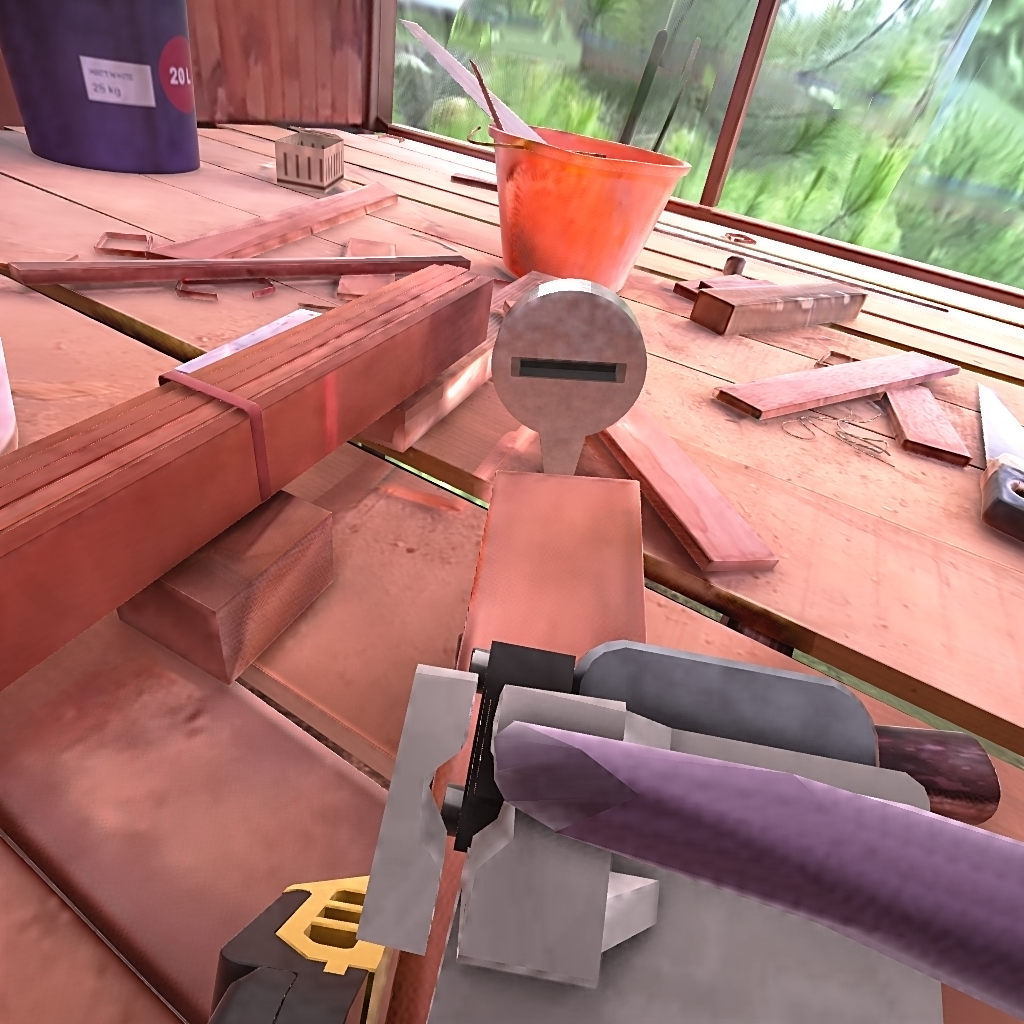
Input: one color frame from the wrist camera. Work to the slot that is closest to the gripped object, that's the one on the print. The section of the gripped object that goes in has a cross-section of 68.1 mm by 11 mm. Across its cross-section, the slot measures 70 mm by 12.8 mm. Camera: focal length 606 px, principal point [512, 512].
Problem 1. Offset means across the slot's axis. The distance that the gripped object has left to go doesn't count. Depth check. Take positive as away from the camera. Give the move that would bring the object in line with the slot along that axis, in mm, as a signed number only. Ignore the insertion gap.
+10

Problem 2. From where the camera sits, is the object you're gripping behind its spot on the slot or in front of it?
In front

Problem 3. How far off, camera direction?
10 mm too close to the camera.

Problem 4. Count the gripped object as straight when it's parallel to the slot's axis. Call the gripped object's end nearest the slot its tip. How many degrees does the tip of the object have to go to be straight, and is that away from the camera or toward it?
5°, away from the camera
